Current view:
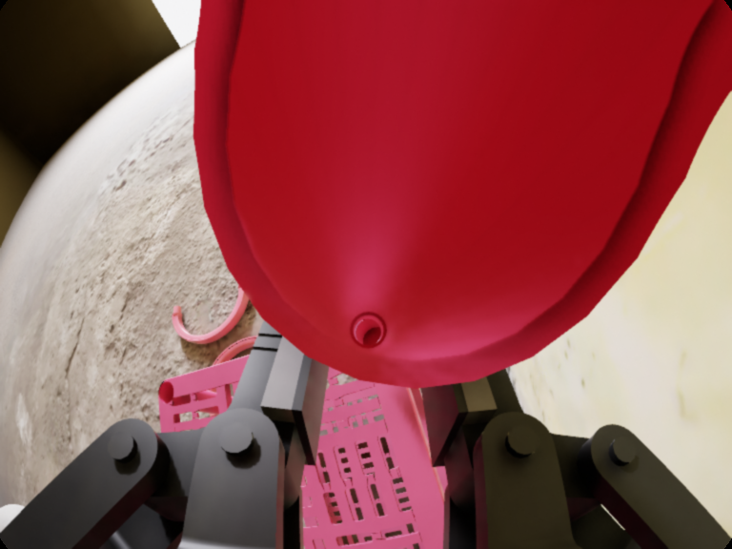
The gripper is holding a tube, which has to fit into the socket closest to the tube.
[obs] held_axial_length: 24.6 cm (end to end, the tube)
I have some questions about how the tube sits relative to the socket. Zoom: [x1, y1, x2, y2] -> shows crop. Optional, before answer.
[310, 260, 420, 370]
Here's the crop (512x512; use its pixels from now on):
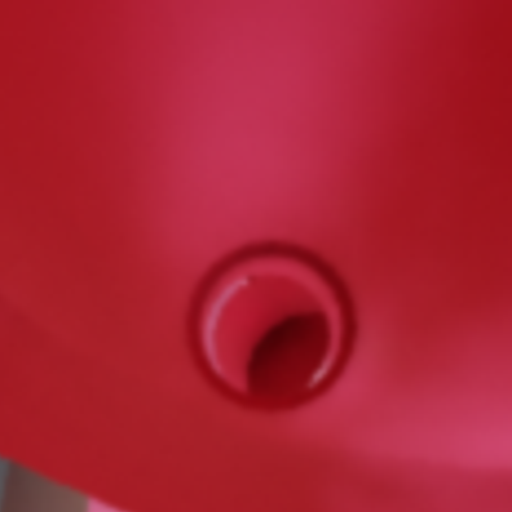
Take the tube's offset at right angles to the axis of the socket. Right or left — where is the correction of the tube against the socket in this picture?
Left
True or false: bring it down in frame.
False
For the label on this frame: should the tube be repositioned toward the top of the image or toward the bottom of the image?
Top
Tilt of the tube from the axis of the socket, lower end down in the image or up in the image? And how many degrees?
14° up
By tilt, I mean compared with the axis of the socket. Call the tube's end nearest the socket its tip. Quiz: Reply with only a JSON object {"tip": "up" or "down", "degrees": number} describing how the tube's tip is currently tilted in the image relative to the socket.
{"tip": "up", "degrees": 14}
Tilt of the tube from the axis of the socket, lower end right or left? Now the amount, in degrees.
13° left
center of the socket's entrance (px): (280, 336)
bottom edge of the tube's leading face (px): (268, 398)
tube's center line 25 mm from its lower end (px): (271, 326)
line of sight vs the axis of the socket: 21°
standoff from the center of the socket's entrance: 13.2 mm
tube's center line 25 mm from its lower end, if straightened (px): (224, 279)
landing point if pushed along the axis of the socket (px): (287, 360)
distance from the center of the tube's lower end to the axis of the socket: 4.1 mm
